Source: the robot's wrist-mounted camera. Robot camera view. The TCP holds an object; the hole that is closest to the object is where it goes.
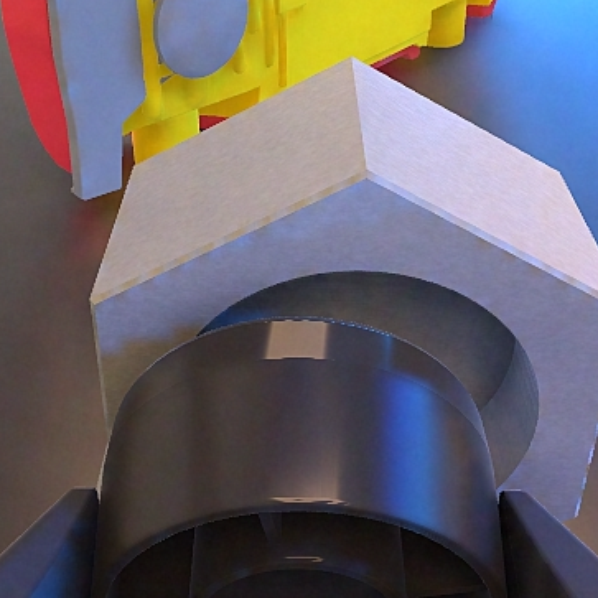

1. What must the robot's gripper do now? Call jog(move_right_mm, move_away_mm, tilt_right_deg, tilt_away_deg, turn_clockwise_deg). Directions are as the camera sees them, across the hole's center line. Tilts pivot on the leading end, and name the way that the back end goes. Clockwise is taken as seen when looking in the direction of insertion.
jog(7.2, 0.1, 0, -4, 0)
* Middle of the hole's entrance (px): [352, 419]
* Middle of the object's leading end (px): [297, 445]
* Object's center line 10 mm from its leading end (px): [297, 517]
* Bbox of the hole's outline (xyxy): [167, 271, 539, 540]
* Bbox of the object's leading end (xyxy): [115, 312, 481, 551]
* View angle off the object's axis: 53°
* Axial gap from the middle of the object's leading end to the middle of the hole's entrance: 4.2 mm
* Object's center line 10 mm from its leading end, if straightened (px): [297, 513]
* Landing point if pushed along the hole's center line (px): [297, 420]
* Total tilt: 4°
